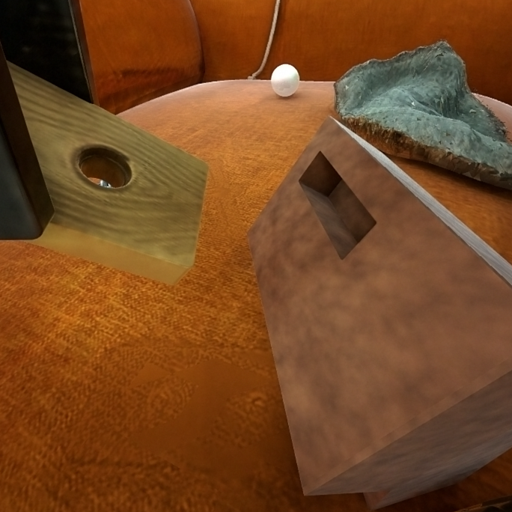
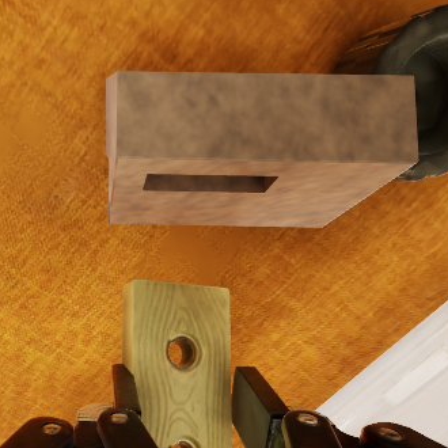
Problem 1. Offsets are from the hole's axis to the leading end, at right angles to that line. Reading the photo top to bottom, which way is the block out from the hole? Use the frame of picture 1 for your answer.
Toward the bottom
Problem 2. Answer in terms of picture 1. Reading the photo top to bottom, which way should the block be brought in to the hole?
Toward the top
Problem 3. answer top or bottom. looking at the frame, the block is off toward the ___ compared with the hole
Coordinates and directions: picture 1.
bottom
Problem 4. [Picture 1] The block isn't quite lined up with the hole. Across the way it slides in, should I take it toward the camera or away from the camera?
toward
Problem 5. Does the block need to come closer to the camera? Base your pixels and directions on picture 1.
Yes.
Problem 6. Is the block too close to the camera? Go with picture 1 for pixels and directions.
No.
